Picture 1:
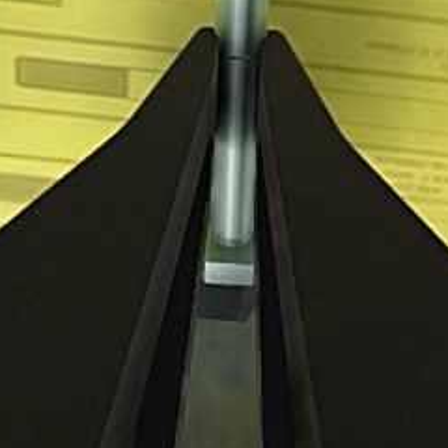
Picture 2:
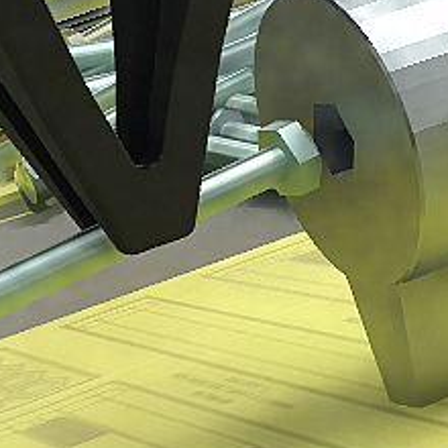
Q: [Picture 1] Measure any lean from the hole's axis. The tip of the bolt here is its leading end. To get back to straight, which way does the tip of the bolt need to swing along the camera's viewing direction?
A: Away from the camera

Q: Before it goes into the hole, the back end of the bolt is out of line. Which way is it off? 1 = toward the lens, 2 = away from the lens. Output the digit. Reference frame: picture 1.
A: 2

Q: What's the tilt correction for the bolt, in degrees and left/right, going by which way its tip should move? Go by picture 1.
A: 3° left

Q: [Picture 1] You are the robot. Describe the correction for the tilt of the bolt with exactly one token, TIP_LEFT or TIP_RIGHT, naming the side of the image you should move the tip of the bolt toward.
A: TIP_LEFT
